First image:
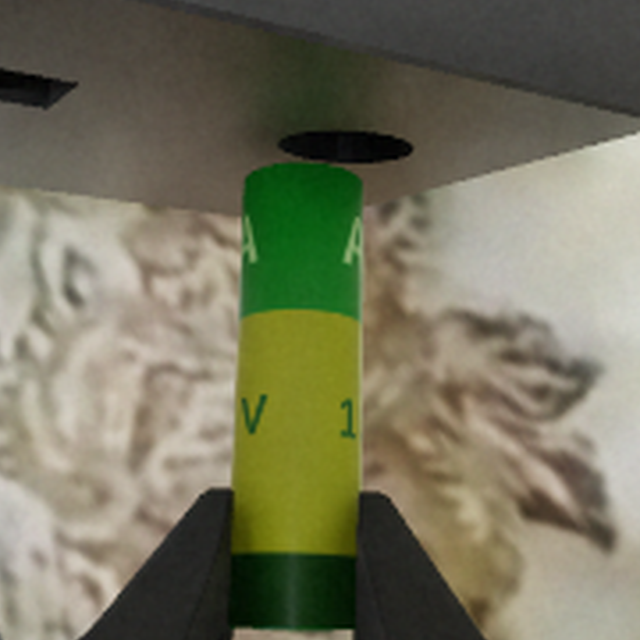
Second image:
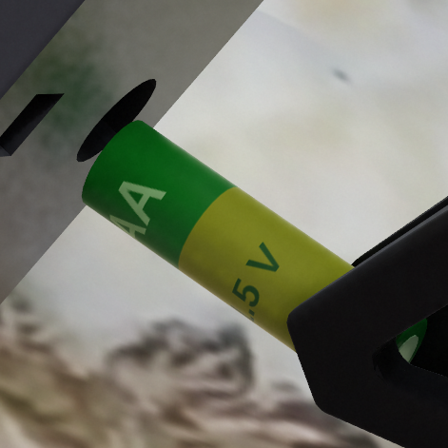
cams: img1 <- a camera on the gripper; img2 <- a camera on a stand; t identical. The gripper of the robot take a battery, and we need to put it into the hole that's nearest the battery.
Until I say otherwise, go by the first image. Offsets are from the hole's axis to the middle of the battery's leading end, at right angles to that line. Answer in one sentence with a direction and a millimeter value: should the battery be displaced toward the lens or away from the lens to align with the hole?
It should be displaced 2.0 mm toward the lens.

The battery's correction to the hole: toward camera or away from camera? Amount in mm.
Toward camera, 2.0 mm.

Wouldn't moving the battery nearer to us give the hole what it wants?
Yes

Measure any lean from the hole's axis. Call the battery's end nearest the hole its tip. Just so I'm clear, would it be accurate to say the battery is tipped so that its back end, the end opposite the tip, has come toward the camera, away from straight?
Yes

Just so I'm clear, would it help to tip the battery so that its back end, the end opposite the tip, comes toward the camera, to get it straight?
No

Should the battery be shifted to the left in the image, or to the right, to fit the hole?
It should be shifted to the right.

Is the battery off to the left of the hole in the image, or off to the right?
It's off to the left.

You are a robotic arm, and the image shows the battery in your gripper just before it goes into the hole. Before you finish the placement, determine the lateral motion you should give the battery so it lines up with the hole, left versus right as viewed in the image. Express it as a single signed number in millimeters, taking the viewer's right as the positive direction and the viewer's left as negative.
+4.7 mm
